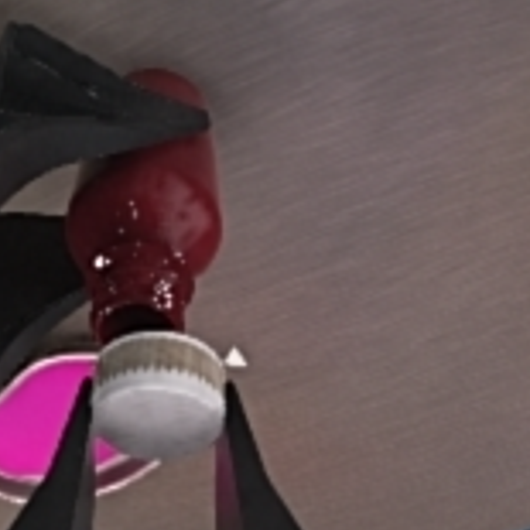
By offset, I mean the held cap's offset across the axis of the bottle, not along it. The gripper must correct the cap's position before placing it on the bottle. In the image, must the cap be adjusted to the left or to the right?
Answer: To the left
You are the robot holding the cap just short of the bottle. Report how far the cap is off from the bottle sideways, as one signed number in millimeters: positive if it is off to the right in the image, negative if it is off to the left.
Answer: +6.1 mm
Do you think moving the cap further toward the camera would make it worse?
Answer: Yes
